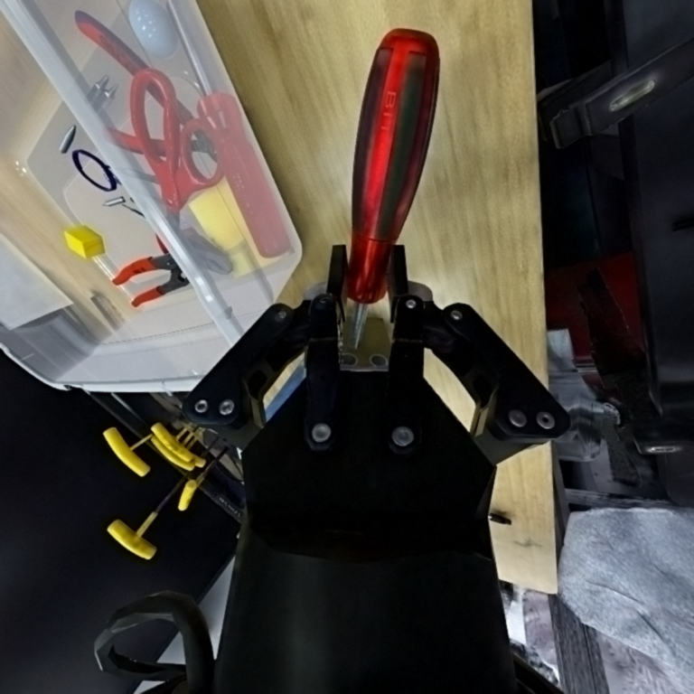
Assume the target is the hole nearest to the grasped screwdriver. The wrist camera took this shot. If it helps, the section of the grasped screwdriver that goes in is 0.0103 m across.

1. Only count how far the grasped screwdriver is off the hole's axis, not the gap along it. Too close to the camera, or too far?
Too far.
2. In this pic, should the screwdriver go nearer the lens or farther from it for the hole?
Nearer
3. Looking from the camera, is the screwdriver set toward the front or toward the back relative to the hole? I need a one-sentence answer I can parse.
It is set toward the back.
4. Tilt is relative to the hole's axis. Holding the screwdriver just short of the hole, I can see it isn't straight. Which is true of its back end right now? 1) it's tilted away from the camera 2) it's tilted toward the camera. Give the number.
2
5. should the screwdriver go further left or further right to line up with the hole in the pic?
further left
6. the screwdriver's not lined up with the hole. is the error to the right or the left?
to the right
